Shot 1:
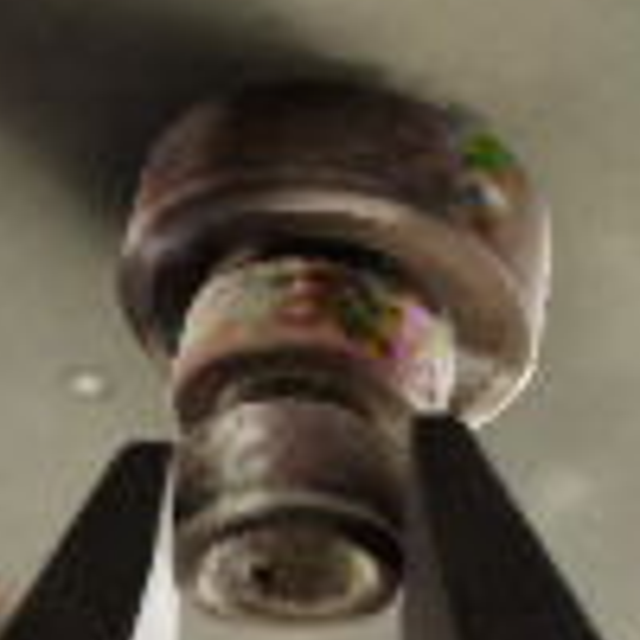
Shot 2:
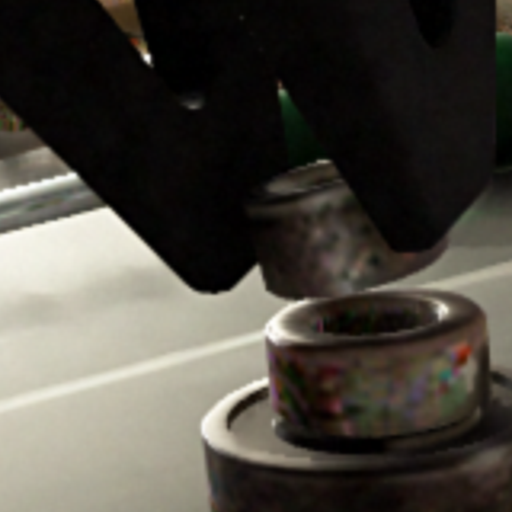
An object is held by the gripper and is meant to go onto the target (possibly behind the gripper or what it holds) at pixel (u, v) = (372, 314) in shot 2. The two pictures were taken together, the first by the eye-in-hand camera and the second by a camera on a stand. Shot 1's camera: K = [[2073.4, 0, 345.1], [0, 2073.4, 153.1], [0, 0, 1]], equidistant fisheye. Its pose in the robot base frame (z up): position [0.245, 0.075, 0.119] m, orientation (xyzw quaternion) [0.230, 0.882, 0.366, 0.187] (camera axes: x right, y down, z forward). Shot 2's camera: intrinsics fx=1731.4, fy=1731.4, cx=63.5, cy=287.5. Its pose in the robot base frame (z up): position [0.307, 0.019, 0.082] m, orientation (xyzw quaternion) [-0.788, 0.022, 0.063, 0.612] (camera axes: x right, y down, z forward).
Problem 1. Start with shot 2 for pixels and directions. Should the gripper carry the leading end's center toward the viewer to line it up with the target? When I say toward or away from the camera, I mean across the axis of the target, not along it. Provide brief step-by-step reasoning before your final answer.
Shot 2: leading end at [358, 272], target at [372, 314]
Shot 1: leading end at [290, 466], target at [301, 431]
Let g be the gap along the axis, d the offset away from shot 2's camera, and s the offset to the right in shot 2
s ≈ -0.9 mm
In shot 2 it looks 3.6 mm out along the axis: 0.96 g + 0.27 d = 3.6
In shot 1 it looks -0.3 mm across the axis (right is positive): 0.58 d - 0.82 s = -0.3
Solving: g = 4.3 mm, d = -1.8 mm
So: no

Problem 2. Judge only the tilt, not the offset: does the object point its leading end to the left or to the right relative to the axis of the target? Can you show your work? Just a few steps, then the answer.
Leading end at [358, 272]
10 mm back along its center line: [329, 159]
If it were straight, that would be at [348, 156]
The difference has a component of 19.5 px to the left
At about 12.16 px/mm, that's 19.5 / 12.16 = 1.6 mm
Its rear end leans asin(1.6 / 10) = 9° that way, so its leading end points to the right
So: right
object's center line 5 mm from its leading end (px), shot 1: [289, 528]
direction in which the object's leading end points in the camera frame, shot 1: [0.00, -0.72, 0.70]
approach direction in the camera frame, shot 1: [0.16, -0.73, 0.66]
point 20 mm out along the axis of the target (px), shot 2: [352, 83]
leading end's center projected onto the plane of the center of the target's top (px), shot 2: [362, 320]
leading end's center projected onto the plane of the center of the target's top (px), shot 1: [301, 414]

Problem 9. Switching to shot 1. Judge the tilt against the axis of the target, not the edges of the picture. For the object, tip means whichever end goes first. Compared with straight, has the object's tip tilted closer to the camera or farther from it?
Farther from the camera.
